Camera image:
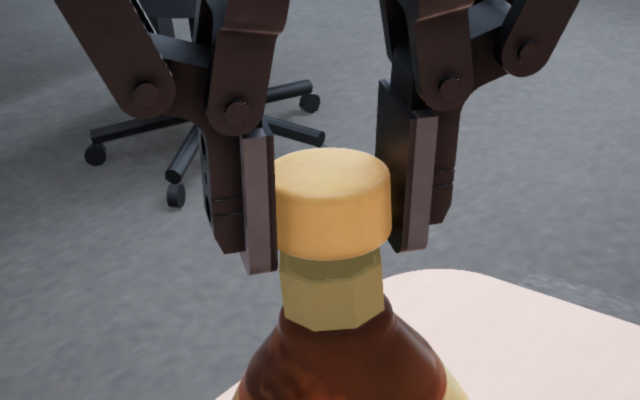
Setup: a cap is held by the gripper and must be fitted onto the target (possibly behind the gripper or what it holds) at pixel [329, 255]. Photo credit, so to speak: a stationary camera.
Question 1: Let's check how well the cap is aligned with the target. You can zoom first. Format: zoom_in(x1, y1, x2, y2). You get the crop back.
zoom_in(250, 120, 440, 310)
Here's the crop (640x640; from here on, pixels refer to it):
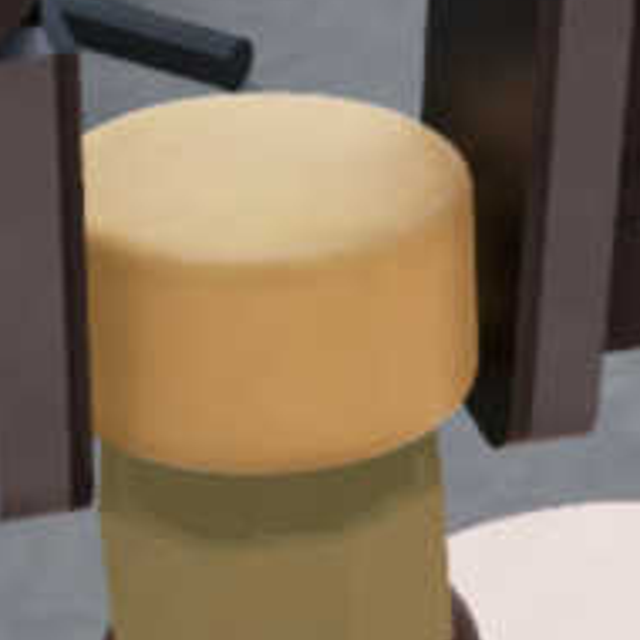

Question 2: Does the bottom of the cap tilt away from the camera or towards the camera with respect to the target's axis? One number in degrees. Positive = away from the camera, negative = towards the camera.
-1

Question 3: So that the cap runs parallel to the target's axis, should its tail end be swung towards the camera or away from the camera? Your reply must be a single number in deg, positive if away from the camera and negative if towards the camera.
-1

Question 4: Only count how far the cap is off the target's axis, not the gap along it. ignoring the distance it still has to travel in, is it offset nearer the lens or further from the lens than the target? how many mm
further from the lens, 8 mm

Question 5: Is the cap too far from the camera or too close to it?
Too far from the camera, by 8 mm.

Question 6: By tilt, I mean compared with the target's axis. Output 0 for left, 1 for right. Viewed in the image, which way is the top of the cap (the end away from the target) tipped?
1

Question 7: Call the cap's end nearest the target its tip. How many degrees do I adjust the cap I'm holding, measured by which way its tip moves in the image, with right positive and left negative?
4°
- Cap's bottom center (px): (262,376)
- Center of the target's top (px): (267,458)
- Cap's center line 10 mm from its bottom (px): (259,250)
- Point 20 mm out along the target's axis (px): (242,202)
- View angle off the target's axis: 60°
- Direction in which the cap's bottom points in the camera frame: [0.03, 0.90, 0.43]
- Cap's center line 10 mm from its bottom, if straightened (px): (250,252)
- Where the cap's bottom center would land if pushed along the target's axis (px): (265,403)
